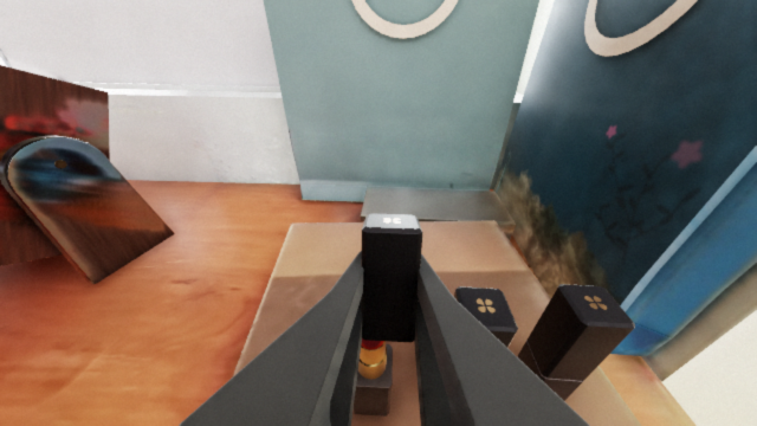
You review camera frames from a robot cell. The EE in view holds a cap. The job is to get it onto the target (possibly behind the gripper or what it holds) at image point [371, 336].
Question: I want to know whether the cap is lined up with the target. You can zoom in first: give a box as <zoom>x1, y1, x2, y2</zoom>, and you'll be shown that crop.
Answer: <zoom>260, 206, 480, 426</zoom>
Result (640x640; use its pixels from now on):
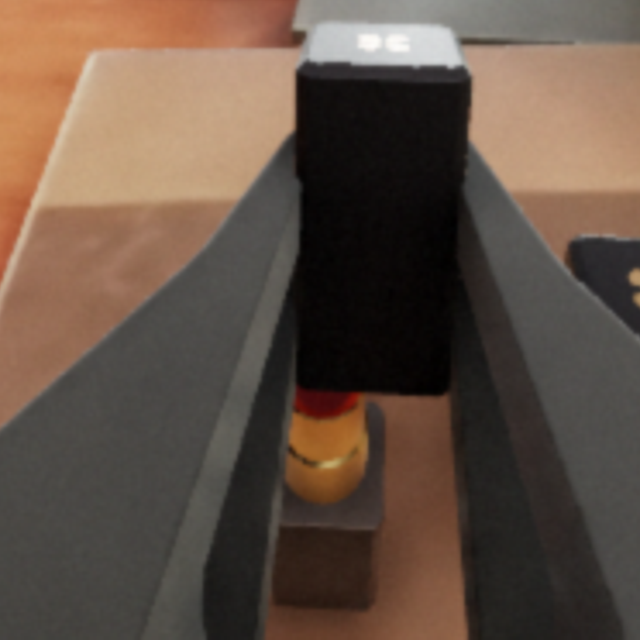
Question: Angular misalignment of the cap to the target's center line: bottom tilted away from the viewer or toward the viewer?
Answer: toward
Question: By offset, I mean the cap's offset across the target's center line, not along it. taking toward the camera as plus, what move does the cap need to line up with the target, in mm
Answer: -2 mm
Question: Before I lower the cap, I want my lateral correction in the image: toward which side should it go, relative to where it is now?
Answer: The left.
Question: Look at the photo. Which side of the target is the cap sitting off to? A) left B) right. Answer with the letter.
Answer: B
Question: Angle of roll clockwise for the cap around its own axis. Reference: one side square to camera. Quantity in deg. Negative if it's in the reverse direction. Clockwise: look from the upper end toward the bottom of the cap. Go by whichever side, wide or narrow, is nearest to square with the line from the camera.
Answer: -0.9
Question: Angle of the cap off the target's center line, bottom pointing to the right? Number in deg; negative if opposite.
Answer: -0.1
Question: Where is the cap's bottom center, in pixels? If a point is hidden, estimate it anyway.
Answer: [372, 340]
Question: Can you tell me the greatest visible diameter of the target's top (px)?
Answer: 86 px
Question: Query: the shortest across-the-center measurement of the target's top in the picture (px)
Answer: 79 px
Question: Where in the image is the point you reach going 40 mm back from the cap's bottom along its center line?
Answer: [382, 71]
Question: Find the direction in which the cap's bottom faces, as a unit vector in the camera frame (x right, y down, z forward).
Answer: [-0.02, 0.97, 0.26]
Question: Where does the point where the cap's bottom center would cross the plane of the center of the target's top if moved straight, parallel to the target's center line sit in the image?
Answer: [369, 395]
